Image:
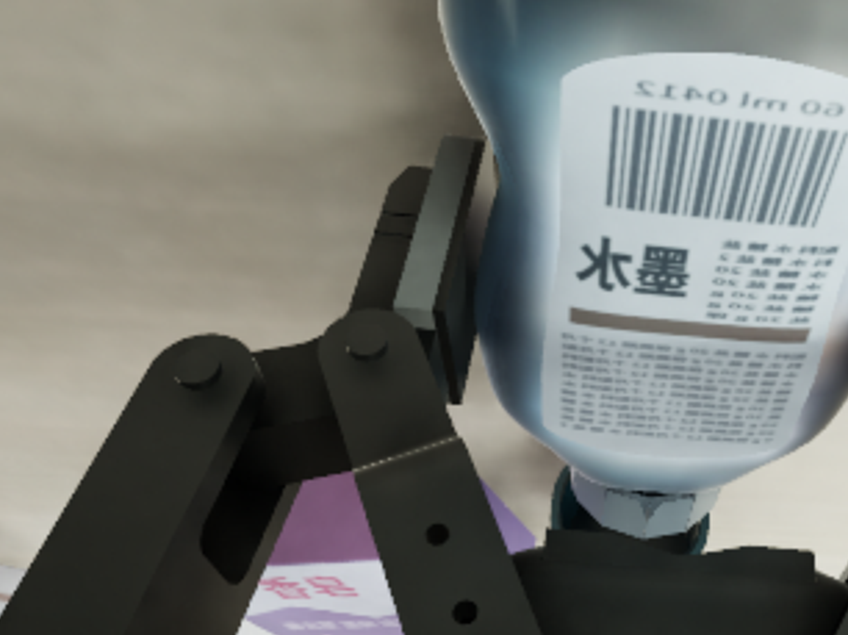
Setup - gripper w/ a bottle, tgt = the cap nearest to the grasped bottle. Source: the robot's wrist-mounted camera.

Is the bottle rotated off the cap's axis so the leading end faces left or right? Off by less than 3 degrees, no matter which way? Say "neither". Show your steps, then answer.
Leading end at (646, 466)
50 mm back along its center line: (673, 323)
If it were straight, that would be at (668, 318)
The difference has a component of 5.7 px right
At about 5.77 px/mm, that's 5.7 / 5.77 = 1.0 mm
Its rear end leans asin(1.0 / 50) = 1° that way, so its leading end points left
Final answer: neither

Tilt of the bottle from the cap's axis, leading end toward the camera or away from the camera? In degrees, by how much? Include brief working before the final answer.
Leading end at (646, 466)
50 mm back along its center line: (673, 323)
If it were straight, that would be at (668, 318)
The difference has a component of 4.2 px toward the camera
At about 4.37 px/mm, that's 4.2 / 4.37 = 1.0 mm
Its rear end leans asin(1.0 / 50) = 1° that way, so its leading end points away from the camera
Final answer: away, 1 degree
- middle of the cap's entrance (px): (630, 509)
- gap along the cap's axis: 24.1 mm
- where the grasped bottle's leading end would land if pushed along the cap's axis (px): (638, 516)
